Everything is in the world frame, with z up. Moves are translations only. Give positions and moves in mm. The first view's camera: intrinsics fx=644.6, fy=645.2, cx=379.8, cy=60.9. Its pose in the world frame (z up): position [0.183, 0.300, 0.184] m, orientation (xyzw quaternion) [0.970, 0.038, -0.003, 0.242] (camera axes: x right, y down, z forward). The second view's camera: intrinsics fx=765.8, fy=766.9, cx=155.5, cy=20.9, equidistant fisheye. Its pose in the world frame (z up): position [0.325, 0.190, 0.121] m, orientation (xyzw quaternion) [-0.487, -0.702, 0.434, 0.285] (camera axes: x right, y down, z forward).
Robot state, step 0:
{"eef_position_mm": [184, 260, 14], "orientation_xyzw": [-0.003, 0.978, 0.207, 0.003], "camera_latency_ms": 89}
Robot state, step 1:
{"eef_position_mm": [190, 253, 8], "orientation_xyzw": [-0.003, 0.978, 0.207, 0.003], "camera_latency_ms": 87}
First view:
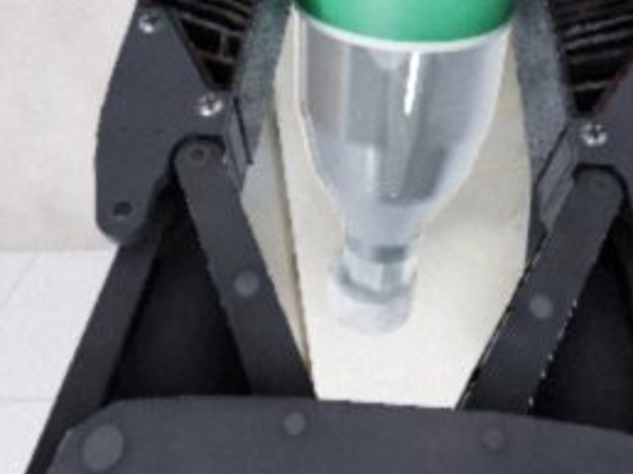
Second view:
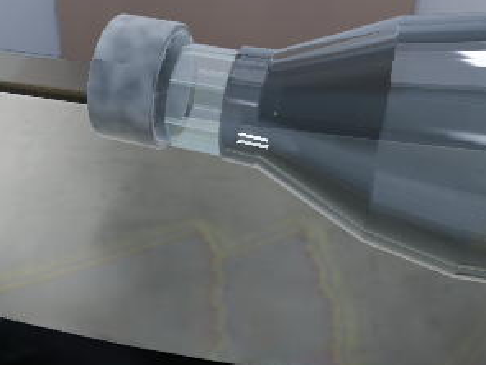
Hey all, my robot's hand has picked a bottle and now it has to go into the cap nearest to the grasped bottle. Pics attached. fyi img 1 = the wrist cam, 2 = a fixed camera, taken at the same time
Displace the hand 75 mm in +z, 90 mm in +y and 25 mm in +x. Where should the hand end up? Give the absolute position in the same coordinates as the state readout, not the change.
[215, 343, 83]
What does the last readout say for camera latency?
87 ms
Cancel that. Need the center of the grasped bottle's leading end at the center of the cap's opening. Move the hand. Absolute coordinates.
[188, 250, 8]
